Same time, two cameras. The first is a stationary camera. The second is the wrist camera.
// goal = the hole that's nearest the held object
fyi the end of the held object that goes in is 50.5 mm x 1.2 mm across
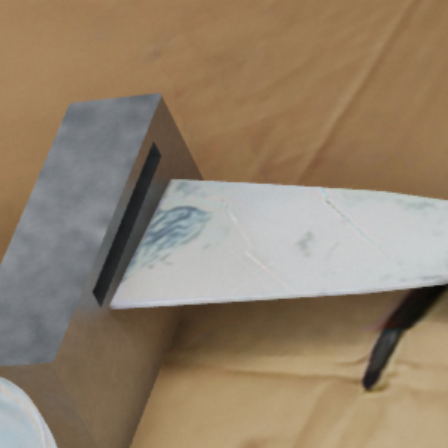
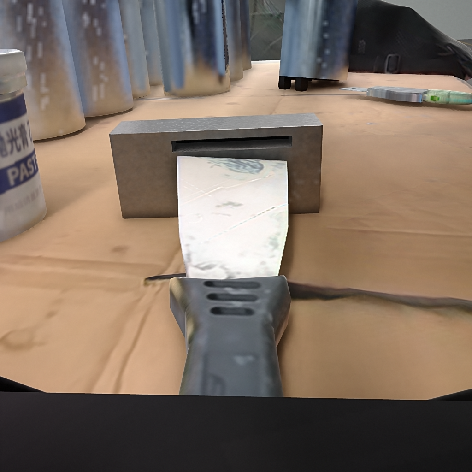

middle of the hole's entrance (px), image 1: [127, 222]

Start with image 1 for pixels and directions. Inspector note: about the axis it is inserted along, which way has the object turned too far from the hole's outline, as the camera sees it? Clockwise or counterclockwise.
clockwise

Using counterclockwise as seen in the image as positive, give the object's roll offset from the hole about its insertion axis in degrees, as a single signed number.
-5.2
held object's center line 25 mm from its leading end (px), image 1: [233, 243]

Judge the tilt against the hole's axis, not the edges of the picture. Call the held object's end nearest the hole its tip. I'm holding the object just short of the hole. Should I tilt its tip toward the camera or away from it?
Away from the camera.

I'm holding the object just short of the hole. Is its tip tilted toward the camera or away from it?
Toward the camera.
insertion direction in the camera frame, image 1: [-0.86, 0.07, 0.50]
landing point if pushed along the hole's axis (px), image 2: [232, 158]
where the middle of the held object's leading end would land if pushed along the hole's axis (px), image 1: [137, 243]
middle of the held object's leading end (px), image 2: [232, 159]
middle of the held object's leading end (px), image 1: [140, 242]
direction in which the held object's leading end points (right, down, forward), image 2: [0.00, -0.54, 0.84]

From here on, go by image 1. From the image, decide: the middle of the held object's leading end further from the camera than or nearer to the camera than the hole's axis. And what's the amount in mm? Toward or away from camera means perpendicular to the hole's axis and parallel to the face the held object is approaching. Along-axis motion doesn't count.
4.4 mm further
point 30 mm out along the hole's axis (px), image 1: [235, 213]
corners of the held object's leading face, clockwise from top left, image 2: [176, 155], [286, 160], [286, 163], [176, 158]
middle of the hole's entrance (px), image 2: [231, 144]
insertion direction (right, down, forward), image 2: [-0.01, -0.44, 0.90]
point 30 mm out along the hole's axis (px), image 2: [231, 163]

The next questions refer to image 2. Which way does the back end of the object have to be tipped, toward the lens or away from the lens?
Toward the lens
